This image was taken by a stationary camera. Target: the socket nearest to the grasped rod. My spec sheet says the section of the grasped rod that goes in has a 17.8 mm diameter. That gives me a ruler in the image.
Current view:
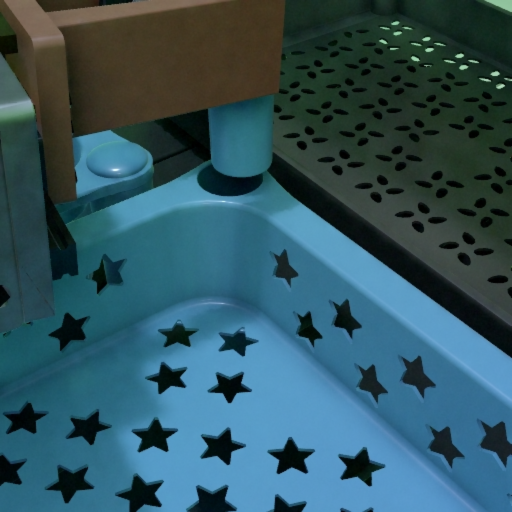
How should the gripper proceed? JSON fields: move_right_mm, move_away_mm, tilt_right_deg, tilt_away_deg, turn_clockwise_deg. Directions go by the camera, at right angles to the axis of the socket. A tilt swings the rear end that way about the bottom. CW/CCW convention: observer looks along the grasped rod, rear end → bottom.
{"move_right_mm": -3.5, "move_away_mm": 1.8, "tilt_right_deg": 0, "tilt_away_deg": -1, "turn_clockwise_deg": 0}
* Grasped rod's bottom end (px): [241, 163]
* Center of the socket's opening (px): [230, 176]
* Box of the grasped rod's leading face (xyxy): [211, 147, 272, 180]
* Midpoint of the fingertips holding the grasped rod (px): [248, 20]
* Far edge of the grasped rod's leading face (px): [241, 147]
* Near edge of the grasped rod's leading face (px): [242, 180]
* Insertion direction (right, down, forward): [0.00, 0.78, 0.63]
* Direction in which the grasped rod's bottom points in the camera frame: [0.01, 0.79, 0.61]
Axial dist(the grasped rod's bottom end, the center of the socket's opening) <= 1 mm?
No
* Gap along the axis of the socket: 5.7 mm
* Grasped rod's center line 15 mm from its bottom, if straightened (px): [241, 118]
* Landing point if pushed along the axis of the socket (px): [242, 180]
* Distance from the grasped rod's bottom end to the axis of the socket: 3.9 mm
